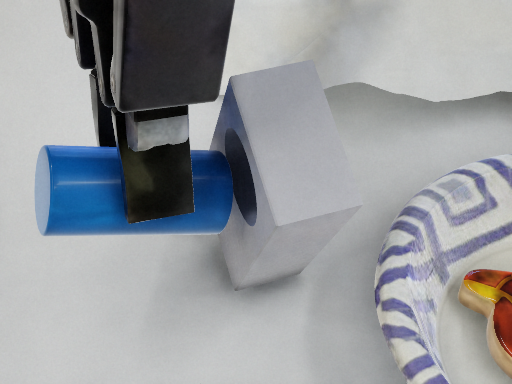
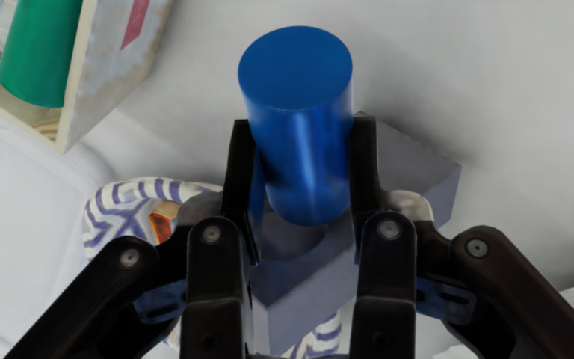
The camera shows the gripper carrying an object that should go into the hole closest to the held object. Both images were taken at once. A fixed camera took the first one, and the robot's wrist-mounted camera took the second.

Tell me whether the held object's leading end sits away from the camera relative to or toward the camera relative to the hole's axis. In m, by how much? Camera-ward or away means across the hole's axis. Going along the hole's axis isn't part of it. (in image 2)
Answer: away, 0.0090 m
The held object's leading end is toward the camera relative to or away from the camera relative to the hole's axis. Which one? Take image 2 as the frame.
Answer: away
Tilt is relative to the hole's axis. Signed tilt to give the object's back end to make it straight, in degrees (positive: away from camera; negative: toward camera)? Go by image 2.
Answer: +17°
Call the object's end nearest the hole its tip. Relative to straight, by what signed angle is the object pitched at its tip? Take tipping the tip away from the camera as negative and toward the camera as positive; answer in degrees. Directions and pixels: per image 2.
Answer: -17°
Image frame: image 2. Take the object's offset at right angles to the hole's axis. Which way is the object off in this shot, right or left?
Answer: It's off to the right.
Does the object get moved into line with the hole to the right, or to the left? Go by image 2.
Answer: left
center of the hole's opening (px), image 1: (240, 177)
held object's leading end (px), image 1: (217, 192)
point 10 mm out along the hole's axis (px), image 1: (211, 183)
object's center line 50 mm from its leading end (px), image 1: (73, 190)
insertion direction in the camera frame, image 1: [0.94, -0.23, 0.24]
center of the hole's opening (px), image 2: (276, 221)
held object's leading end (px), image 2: (310, 189)
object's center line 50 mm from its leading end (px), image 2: (297, 91)
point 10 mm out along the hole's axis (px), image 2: (275, 199)
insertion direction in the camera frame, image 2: [0.02, 0.76, 0.65]
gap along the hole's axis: 0.0059 m
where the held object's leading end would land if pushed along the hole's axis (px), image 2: (310, 202)
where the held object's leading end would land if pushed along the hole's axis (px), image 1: (233, 188)
